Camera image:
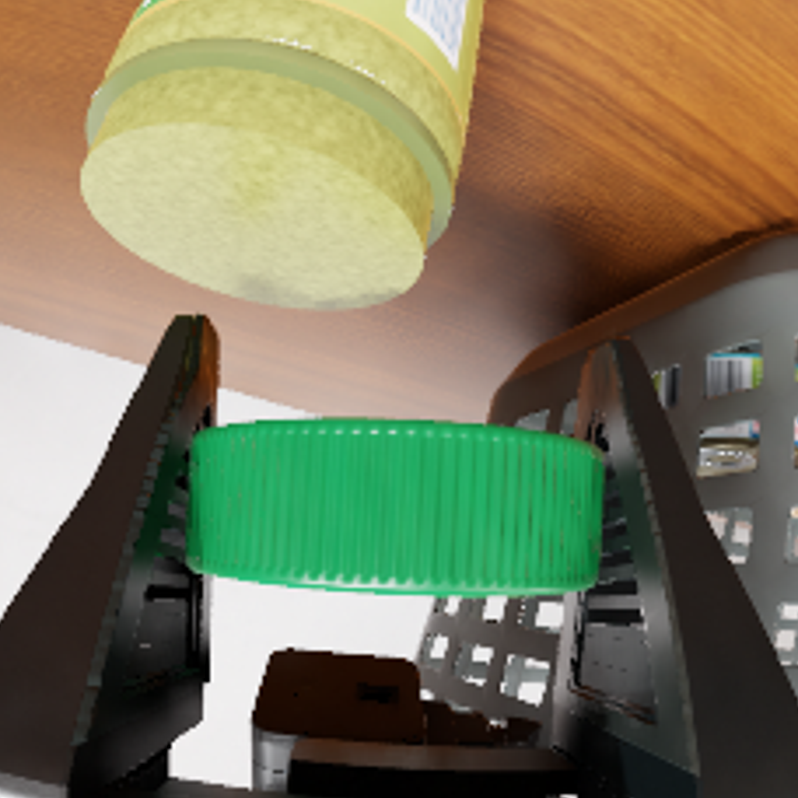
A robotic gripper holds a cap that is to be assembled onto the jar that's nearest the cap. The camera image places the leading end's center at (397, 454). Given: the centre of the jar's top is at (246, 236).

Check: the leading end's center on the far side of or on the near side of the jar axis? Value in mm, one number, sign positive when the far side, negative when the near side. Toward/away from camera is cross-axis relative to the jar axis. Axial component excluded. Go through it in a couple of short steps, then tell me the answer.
Leading end at (397, 454), jar at (246, 236)
Gap along the axis ≈ 29.0 mm
Pushed straight on, it lands at (425, 294)
Its miss has a component of 17.5 px to the far side
Scale that way ≈ 2.59 px/mm
Offset = 17.5 / 2.59 = 6.8 mm
Answer: 6.8

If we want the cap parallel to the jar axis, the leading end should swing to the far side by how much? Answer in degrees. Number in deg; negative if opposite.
3

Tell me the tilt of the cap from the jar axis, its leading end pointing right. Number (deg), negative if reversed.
-9

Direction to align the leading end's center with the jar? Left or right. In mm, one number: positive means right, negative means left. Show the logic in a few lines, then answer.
Leading end at (397, 454), jar at (246, 236)
Gap along the axis ≈ 29.0 mm
Pushed straight on, it lands at (425, 294)
Its miss has a component of 188.7 px right
Scale that way ≈ 5.9 px/mm
Offset = 188.7 / 5.9 = 32.0 mm
Answer: -32.0

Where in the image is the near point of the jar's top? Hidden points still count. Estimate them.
(240, 128)

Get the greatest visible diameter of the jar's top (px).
355 px

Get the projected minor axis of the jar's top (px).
166 px

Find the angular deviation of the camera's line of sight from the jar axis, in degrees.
63°

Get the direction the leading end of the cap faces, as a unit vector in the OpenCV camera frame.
[0.06, -0.97, 0.22]

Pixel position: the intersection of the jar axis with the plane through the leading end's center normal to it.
(200, 402)
